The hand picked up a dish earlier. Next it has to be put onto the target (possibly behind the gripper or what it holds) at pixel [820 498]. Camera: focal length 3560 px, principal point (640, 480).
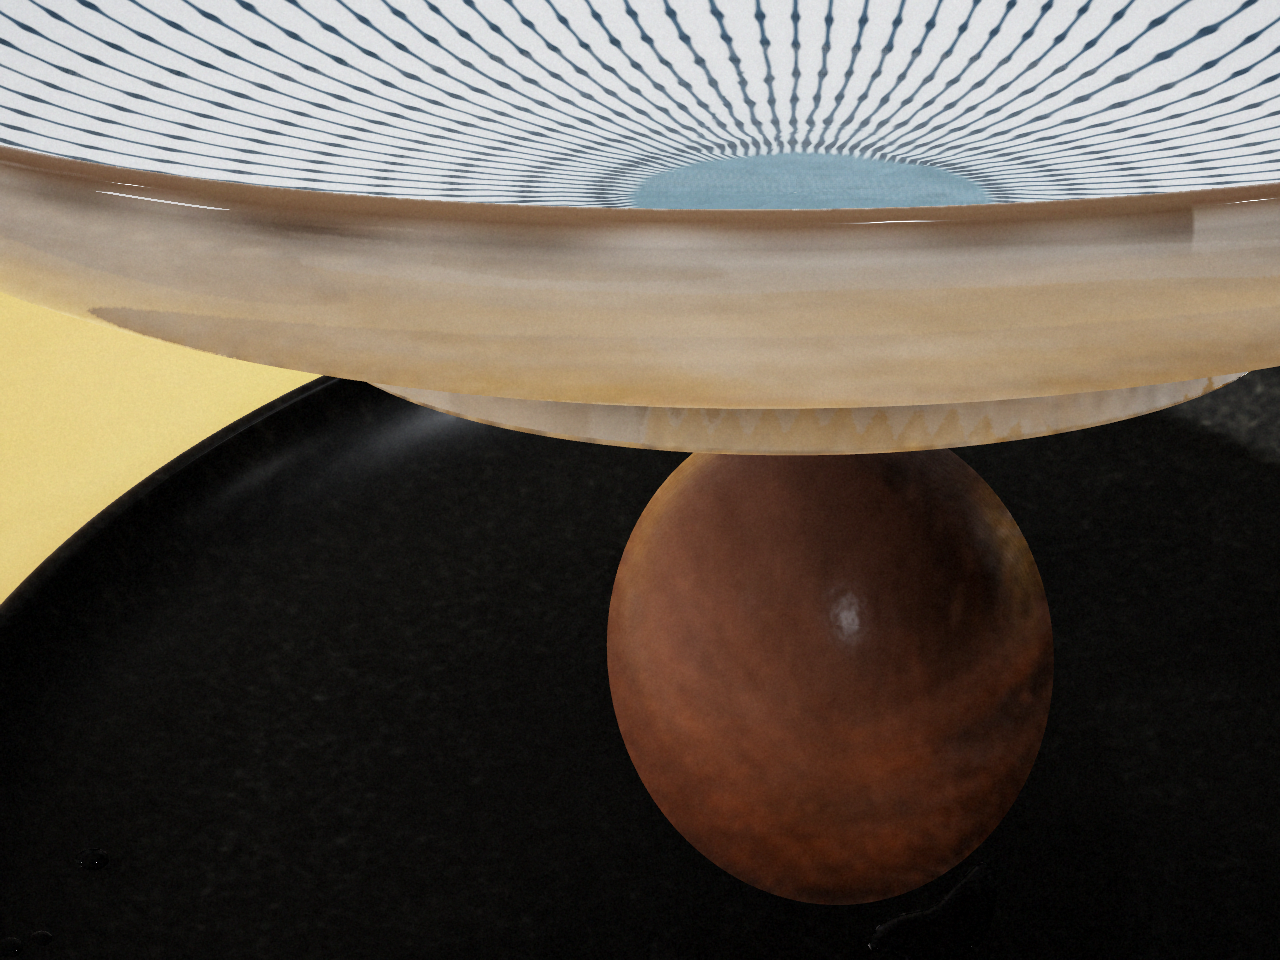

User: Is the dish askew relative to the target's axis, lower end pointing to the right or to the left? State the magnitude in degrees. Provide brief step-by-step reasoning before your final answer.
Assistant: Lower end at (794, 301)
20 mm back along its center line: (798, 79)
If it were straight, that would be at (783, 104)
The difference has a component of 16.0 px to the right
At about 11.68 px/mm, that's 16.0 / 11.68 = 1.4 mm
Its upper end leans asin(1.4 / 20) = 4° that way, so its lower end points to the left
So: Left, 4°
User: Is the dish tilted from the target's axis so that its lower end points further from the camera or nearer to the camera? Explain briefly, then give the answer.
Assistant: If it were straight, the dish would be seen about 57° from end-on
It's seen about 73° from end-on
Its upper end leans 73 - 57 = 16° further from the camera, so its lower end points nearer to the camera
So: Nearer
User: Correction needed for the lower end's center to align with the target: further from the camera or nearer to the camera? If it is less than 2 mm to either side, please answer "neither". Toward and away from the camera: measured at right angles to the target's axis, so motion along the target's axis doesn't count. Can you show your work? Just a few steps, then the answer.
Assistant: Lower end at (794, 301), target at (820, 498)
Gap along the axis ≈ 20.6 mm
Pushed straight on, it lands at (804, 489)
Its miss has a component of 9.5 px further from the camera
Scale that way ≈ 6.46 px/mm
Offset = 9.5 / 6.46 = 1.5 mm
So: neither
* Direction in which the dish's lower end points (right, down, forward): [0.00, 0.94, 0.34]
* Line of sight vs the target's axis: 54°
